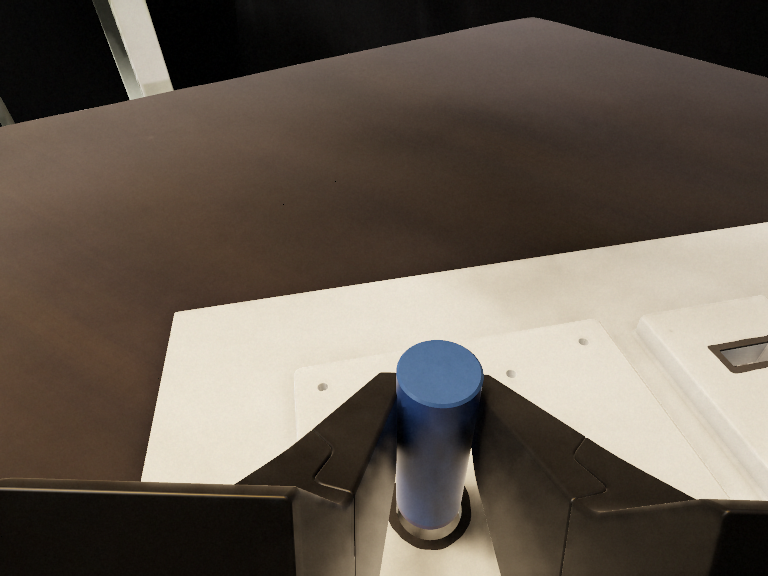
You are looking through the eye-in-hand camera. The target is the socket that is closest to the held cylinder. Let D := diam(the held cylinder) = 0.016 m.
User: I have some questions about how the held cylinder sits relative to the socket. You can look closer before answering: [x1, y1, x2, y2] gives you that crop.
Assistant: [270, 286, 560, 576]
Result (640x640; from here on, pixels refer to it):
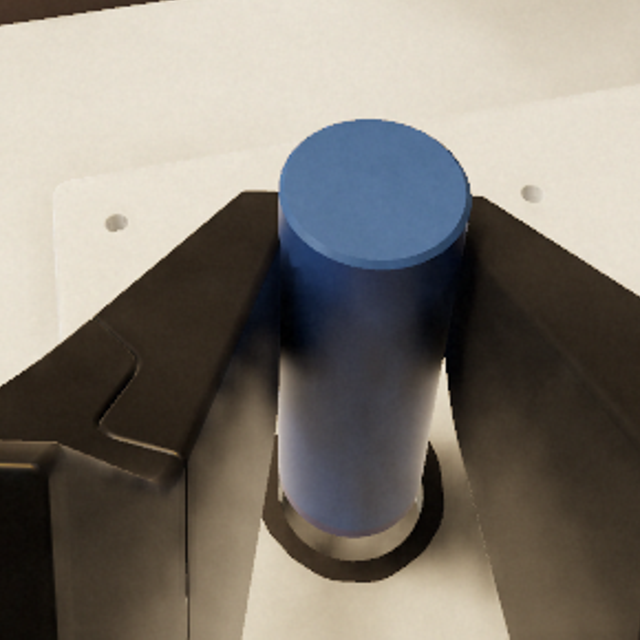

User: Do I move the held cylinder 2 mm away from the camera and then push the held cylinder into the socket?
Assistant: Yes. It's already straight, so go ahead.

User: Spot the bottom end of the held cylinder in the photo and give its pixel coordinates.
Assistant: [349, 466]

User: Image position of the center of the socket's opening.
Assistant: [350, 485]

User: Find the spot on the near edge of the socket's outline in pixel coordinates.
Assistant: [347, 561]

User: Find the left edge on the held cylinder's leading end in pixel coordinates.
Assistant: [278, 460]

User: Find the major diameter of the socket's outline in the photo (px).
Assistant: 148 px

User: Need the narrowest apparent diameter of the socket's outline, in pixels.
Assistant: 140 px

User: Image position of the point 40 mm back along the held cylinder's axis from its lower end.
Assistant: [369, 251]

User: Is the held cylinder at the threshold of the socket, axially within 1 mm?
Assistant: No

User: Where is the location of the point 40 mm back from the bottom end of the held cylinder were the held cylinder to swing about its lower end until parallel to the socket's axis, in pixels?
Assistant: [356, 251]

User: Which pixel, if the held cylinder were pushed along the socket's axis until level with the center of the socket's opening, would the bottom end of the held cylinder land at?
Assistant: [348, 499]

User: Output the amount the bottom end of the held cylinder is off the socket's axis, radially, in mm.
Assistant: 2 mm
